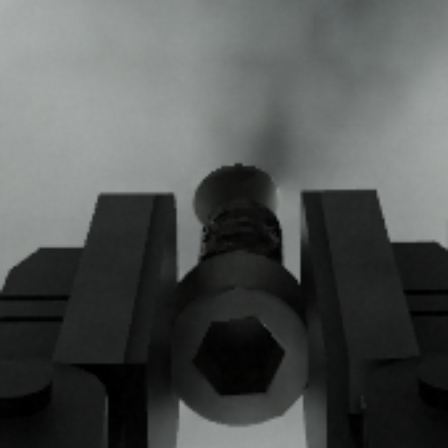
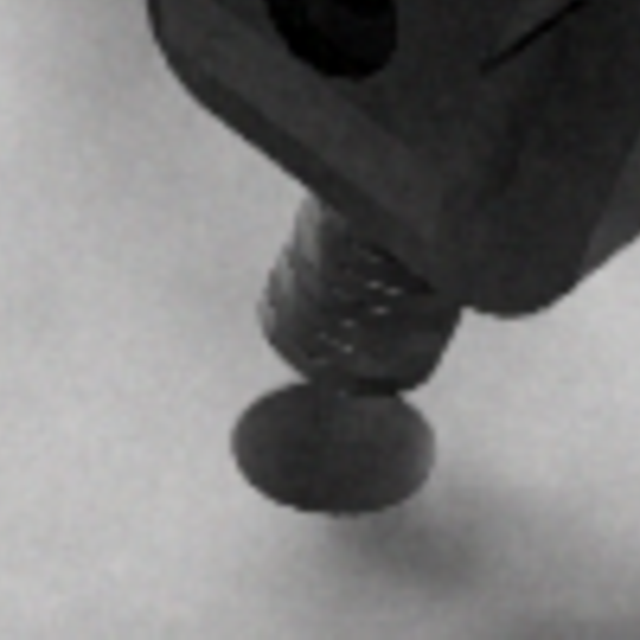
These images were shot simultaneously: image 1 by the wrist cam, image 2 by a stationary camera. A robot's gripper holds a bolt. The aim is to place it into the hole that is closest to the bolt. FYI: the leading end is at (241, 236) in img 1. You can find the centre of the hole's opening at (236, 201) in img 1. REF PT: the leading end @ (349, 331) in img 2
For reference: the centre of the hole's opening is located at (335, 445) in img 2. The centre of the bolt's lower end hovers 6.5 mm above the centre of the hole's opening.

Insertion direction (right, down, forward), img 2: [-0.04, 0.86, 0.51]
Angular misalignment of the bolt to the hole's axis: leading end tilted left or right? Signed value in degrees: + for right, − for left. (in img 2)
-16
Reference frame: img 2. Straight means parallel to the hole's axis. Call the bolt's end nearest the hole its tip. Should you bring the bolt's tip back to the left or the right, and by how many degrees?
The right, 16°
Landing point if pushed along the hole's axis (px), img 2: (342, 447)
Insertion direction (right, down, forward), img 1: [-0.09, -0.40, 0.91]
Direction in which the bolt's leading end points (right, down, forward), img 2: [-0.31, 0.77, 0.56]
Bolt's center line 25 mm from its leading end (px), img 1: (238, 341)
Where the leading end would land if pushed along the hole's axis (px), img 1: (236, 198)
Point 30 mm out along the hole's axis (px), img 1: (265, 400)
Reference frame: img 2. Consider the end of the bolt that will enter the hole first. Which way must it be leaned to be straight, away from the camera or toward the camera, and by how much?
Toward the camera, 5°
